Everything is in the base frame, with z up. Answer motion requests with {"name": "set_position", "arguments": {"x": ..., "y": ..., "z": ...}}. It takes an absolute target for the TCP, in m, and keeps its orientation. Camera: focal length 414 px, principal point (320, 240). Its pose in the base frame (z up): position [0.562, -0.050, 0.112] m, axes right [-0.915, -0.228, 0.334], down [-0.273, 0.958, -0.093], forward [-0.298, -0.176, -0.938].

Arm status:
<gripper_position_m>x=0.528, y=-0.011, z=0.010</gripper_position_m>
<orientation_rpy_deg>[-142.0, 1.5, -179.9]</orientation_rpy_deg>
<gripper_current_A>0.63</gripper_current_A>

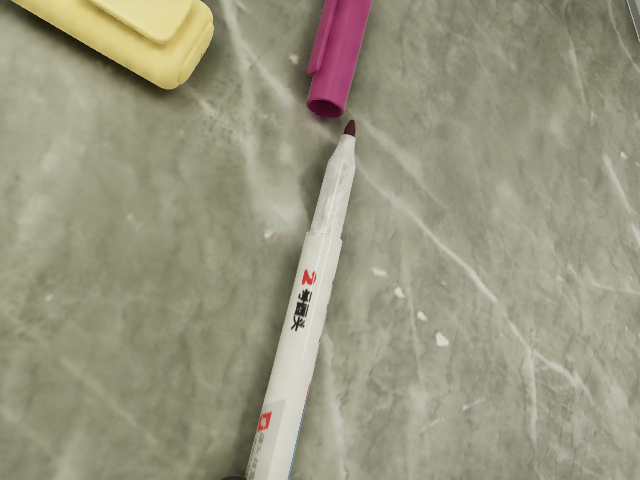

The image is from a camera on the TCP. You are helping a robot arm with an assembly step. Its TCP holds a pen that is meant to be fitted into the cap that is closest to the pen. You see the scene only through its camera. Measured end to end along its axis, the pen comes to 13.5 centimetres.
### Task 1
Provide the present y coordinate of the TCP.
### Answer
-0.011 m

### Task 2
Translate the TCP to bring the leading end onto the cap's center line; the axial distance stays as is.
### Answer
{"name": "set_position", "arguments": {"x": 0.537, "y": -0.011, "z": 0.009}}
